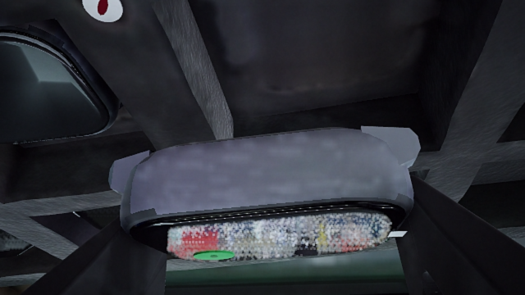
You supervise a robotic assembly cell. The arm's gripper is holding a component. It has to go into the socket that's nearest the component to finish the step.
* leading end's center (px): (267, 167)
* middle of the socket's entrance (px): (332, 95)
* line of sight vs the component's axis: 67.1°
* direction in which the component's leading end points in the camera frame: [-0.04, -0.90, 0.44]
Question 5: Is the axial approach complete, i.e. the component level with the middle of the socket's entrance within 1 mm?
no
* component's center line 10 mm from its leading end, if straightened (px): (270, 216)
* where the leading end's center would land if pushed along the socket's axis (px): (262, 96)
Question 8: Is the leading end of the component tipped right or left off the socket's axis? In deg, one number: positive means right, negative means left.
1.4
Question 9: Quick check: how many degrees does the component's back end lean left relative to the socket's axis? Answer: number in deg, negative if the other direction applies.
1.4
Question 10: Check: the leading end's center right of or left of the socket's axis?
left
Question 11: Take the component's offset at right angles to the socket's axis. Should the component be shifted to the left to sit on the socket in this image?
No
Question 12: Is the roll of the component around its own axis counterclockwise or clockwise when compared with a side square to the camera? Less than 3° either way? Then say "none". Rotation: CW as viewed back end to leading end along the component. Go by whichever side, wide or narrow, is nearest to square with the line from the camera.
counterclockwise
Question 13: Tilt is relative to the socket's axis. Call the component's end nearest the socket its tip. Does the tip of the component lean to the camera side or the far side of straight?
It leans to the camera side, by 7.8°.
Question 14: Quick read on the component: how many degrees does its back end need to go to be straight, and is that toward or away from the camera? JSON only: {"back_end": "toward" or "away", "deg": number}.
{"back_end": "toward", "deg": 7.8}
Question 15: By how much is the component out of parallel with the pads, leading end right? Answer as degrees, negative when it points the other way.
1.6
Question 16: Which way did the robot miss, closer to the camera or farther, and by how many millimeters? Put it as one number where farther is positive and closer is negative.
-3.1 mm
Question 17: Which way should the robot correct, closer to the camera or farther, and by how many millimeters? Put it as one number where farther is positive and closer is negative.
+3.1 mm
